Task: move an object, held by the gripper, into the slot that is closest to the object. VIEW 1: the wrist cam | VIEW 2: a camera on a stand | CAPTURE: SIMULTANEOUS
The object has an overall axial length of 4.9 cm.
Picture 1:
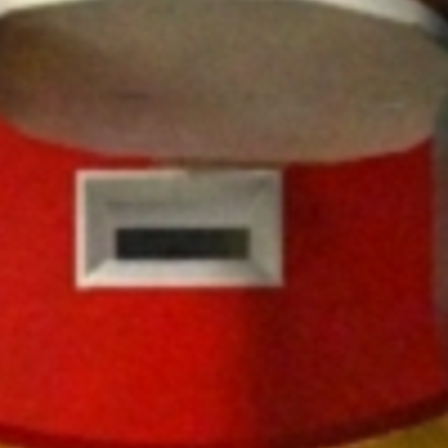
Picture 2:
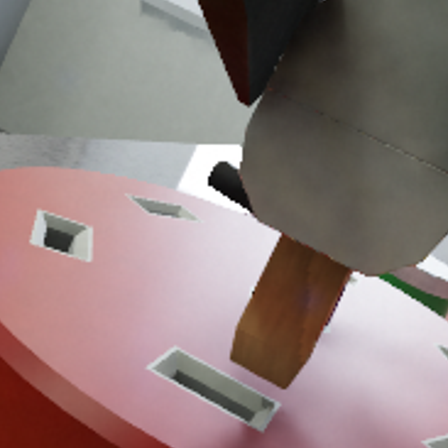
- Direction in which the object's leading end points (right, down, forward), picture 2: [-0.43, 0.90, -0.04]
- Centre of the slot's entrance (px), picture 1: (179, 227)
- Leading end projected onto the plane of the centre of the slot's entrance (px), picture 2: (251, 386)
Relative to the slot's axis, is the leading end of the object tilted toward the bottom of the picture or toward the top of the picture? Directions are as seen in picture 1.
Down
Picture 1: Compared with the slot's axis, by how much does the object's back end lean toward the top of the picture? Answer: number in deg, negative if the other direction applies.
6
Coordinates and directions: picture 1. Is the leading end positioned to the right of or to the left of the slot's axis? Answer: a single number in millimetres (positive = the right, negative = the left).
3.0
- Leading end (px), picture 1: (223, 159)
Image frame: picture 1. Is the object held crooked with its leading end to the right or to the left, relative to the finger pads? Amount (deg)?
Right, 4°
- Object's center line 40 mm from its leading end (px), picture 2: (407, 62)
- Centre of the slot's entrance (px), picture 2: (215, 386)
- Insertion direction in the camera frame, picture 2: [-0.44, 0.90, 0.05]
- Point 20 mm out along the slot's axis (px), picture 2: (295, 223)
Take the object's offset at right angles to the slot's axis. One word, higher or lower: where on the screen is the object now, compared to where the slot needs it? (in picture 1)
higher
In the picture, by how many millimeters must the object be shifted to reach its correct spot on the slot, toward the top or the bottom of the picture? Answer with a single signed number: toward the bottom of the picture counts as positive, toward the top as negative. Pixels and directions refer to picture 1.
+4.5 mm
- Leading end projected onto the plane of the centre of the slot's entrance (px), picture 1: (223, 162)
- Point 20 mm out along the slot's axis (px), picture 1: (175, 188)
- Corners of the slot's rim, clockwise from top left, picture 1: (92, 185), (265, 183), (266, 269), (92, 271)
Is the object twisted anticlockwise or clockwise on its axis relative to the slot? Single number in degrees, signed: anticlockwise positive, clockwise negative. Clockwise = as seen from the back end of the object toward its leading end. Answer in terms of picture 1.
-3
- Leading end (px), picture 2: (257, 374)
